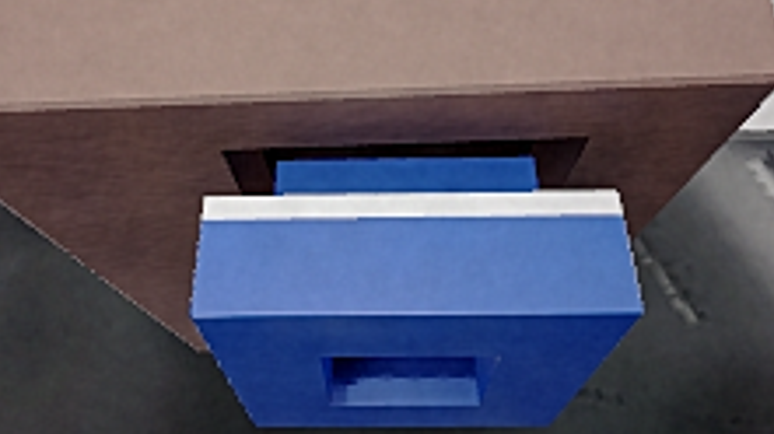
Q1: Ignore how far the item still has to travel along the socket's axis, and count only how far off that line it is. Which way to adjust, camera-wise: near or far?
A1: Far.
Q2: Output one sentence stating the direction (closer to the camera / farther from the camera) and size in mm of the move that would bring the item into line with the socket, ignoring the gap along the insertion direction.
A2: Move it 7 mm farther from the camera.
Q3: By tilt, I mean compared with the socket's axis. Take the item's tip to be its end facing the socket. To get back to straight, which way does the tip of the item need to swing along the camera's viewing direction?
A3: Toward the camera
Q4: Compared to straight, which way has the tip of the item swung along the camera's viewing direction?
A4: Away from the camera
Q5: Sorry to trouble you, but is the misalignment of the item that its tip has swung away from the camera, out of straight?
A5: Yes
